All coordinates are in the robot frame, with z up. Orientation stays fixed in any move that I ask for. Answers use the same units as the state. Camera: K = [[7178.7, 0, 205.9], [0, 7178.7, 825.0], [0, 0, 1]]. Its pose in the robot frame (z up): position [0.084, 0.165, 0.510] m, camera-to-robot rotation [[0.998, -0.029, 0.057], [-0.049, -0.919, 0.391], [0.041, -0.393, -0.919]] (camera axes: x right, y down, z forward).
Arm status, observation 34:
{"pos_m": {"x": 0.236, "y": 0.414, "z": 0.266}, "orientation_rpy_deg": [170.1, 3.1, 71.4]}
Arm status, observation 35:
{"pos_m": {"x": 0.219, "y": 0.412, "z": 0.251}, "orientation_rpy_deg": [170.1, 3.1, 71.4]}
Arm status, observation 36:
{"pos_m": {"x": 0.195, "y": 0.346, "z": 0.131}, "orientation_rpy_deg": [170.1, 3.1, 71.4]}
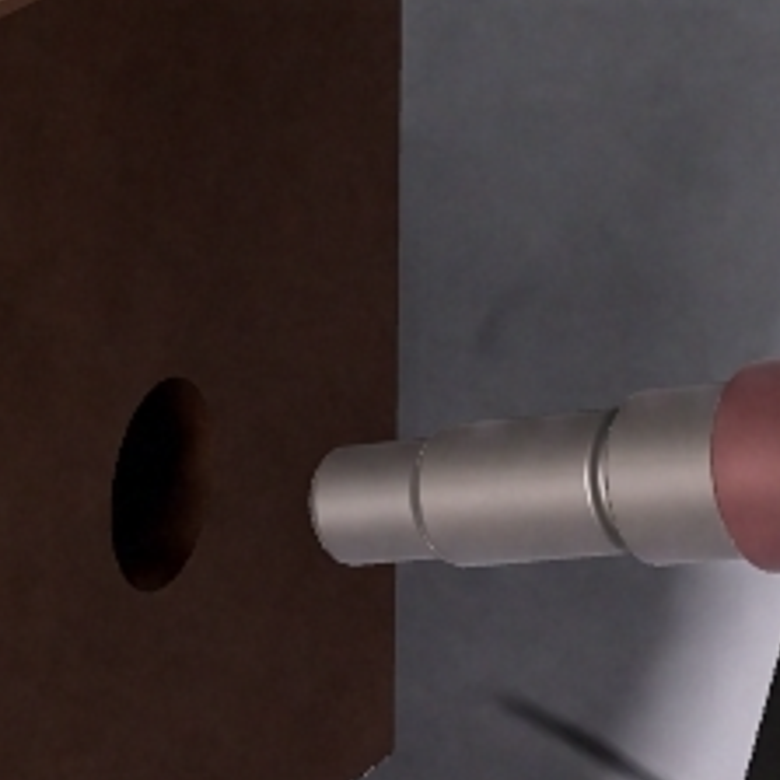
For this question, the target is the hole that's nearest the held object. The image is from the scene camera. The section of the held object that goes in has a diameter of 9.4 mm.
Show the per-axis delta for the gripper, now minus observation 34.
{"x": -0.041, "y": -0.068, "z": -0.135}
